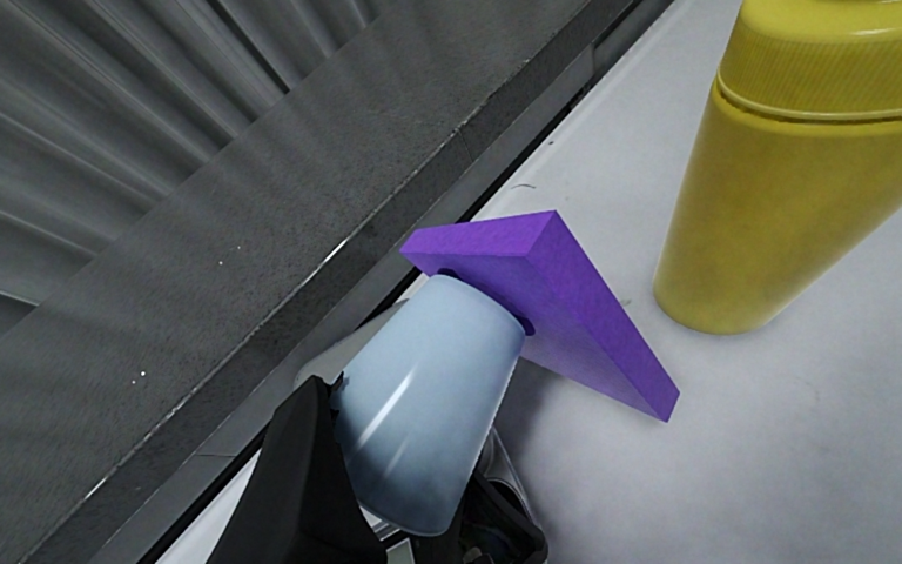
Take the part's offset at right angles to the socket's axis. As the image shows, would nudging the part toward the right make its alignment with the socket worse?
No
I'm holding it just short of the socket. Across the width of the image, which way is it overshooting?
To the left.
